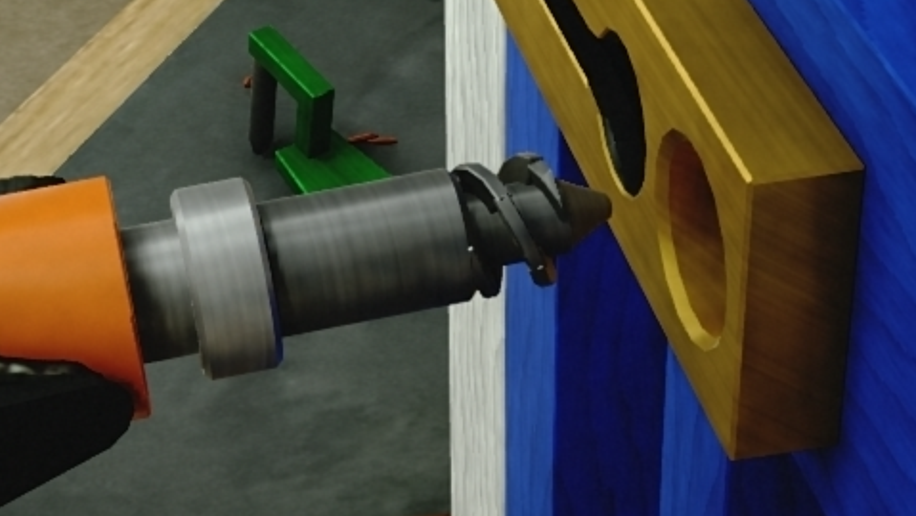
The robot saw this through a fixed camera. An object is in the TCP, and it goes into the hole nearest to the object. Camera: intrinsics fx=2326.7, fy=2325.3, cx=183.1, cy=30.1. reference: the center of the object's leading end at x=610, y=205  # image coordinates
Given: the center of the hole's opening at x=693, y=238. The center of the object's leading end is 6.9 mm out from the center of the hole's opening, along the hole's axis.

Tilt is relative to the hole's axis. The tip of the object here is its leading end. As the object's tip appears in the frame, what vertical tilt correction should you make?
Tip tilted down
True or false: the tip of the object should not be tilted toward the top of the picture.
True
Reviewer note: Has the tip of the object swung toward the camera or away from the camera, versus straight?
The tip has swung 2° toward the camera.
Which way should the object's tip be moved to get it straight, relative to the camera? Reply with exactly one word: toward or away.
away
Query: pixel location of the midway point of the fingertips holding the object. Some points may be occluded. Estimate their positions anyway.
x=120, y=305
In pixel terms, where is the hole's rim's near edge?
x=723, y=235
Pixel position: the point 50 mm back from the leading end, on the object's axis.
x=54, y=310
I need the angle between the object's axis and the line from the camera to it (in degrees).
78°
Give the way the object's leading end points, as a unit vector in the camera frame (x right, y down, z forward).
[0.98, -0.18, 0.05]
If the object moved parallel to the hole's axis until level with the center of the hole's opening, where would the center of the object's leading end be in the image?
x=686, y=194
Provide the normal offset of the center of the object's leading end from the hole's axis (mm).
3.9 mm
